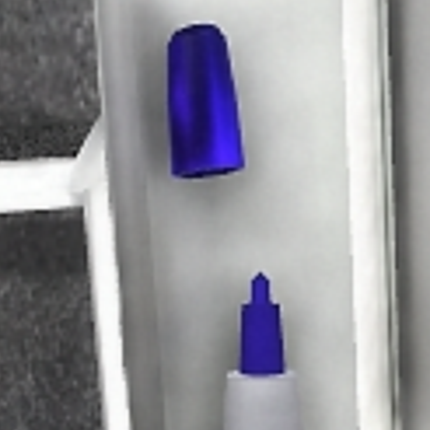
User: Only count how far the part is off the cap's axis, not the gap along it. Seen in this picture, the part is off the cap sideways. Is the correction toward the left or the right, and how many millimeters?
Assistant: Toward the left, 8.9 mm
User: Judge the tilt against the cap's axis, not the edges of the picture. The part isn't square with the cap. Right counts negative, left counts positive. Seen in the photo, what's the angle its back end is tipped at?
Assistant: 4°
